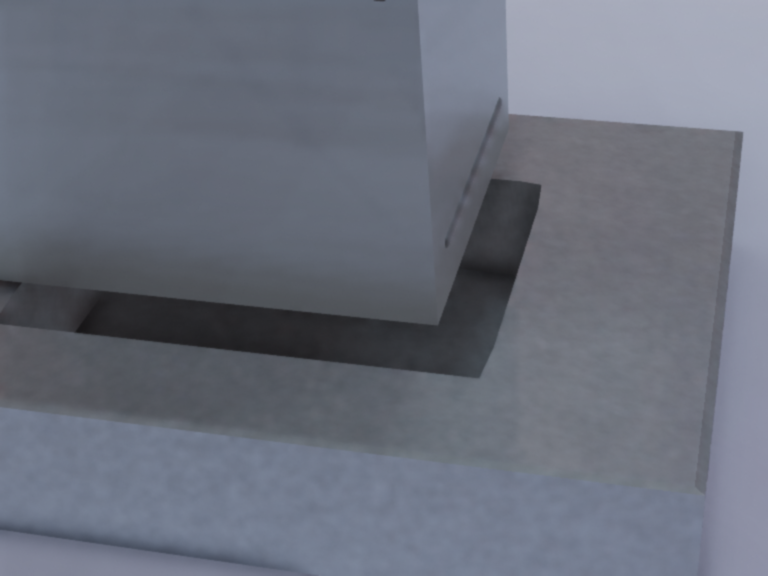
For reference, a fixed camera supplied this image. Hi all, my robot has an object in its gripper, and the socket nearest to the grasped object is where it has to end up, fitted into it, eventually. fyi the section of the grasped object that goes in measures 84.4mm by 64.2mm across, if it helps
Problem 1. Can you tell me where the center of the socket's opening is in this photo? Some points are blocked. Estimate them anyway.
(284, 248)
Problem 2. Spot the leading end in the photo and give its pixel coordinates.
(261, 200)
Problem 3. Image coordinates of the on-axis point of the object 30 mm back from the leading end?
(241, 60)
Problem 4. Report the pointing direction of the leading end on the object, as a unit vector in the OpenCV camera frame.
[0.07, 0.80, 0.60]
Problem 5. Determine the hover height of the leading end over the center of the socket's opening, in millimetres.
4.7 mm
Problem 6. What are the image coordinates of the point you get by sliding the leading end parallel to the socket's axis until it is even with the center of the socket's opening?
(262, 222)
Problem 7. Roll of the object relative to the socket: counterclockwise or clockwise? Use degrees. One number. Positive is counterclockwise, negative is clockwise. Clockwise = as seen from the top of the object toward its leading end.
-1
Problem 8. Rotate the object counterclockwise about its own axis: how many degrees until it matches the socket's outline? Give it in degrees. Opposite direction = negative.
+1
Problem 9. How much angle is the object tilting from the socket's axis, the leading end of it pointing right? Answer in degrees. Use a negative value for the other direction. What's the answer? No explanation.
+3
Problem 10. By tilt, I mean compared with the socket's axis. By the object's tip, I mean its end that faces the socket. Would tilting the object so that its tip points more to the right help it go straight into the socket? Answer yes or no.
no
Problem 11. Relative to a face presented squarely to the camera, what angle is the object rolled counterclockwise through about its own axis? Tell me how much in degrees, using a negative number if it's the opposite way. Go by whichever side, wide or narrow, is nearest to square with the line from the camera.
-22
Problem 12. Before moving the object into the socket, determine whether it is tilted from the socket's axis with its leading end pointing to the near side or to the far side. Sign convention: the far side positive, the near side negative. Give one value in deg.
+4
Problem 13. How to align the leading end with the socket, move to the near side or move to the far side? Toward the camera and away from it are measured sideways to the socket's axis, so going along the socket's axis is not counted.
near side
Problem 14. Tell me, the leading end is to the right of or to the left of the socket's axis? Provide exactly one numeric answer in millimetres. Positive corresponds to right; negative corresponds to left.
-3.7
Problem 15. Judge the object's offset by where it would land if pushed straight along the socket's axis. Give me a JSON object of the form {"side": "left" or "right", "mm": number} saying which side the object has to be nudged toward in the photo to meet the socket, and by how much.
{"side": "right", "mm": 3.7}
